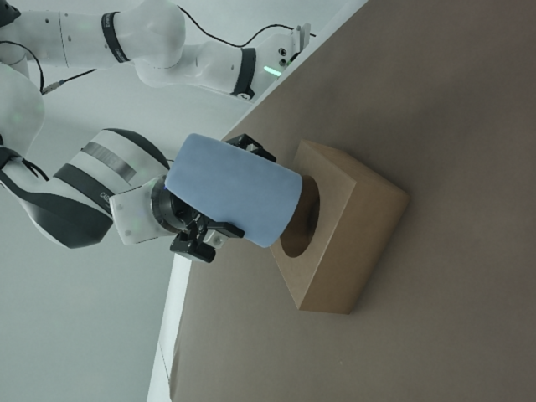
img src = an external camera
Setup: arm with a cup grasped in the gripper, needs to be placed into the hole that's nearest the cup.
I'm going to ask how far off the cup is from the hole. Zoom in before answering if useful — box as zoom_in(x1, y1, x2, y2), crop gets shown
zoom_in(120, 50, 400, 330)
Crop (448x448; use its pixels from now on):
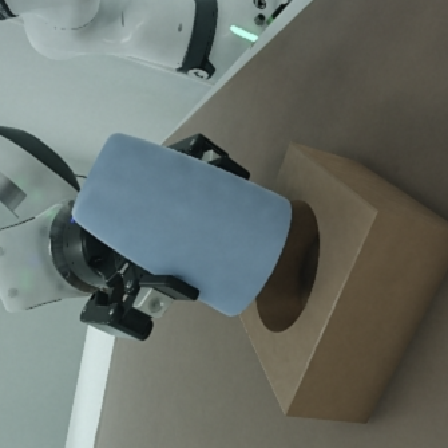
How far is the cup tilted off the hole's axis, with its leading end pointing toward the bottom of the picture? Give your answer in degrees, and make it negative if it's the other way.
14
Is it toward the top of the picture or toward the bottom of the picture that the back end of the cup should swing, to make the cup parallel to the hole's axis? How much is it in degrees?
Down, 14 deg
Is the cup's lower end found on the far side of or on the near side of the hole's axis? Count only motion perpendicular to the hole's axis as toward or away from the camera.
Near side
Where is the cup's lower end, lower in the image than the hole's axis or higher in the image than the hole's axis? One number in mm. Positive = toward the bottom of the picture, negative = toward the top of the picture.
-1.7
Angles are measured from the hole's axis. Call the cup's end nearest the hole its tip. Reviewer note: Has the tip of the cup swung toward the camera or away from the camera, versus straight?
The tip has swung 5° toward the camera.
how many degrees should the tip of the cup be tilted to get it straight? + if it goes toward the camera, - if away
-5°
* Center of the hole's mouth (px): (283,265)
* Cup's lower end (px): (256,256)
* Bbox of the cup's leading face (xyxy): [224, 198, 292, 316]
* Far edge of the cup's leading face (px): (238,254)
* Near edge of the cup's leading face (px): (279,259)
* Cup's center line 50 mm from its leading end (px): (183,219)
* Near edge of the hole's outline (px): (316,272)
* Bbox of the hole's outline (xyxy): [255, 199, 319, 332]
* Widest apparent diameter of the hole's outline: 135 px
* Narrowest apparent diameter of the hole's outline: 60 px
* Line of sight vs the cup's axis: 73 deg
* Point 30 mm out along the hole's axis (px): (240,256)
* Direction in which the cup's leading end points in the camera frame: [0.86, 0.43, 0.25]
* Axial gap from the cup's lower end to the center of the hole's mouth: 21.0 mm
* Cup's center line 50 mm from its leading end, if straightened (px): (178,240)
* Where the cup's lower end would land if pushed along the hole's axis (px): (287,262)
